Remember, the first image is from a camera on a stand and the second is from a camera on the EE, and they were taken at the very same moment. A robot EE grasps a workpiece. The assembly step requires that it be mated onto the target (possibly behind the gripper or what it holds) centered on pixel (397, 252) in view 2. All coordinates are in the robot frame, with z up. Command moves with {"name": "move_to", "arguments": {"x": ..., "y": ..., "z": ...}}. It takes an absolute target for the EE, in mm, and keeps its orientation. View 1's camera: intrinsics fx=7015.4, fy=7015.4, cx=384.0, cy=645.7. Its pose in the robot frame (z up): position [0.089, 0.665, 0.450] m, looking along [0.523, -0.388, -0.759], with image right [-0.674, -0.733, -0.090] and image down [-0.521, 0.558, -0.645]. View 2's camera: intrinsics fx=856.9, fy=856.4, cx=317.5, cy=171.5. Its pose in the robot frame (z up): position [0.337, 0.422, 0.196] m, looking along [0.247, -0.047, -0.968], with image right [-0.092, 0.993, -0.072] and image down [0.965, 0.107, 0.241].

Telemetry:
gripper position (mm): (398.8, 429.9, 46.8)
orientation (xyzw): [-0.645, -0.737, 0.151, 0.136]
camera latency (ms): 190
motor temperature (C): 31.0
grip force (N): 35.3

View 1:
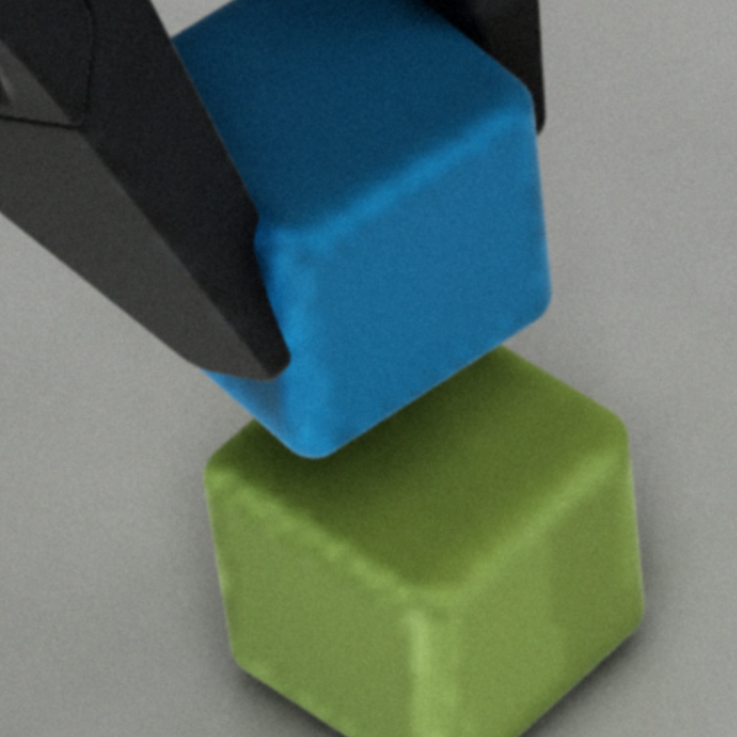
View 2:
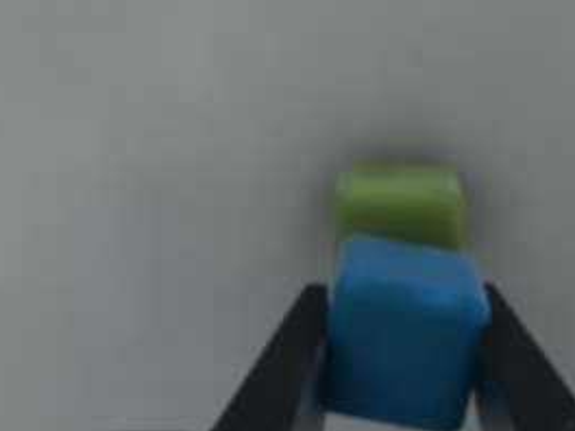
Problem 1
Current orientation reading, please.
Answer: [-0.645, -0.737, 0.151, 0.136]

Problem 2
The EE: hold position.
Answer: {"name": "move_to", "arguments": {"x": 398.8, "y": 429.9, "z": 46.8}}

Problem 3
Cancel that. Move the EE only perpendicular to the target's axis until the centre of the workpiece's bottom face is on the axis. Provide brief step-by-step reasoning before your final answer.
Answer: Now at (398.8, 429.9, 46.8)
Move by (-6.4, -0.8, 0.0)
x: 398.8 - 6.4 = 392.4
y: 429.9 - 0.8 = 429.1
z: 46.8 + 0.0 = 46.8
Answer: {"name": "move_to", "arguments": {"x": 392.4, "y": 429.1, "z": 46.8}}
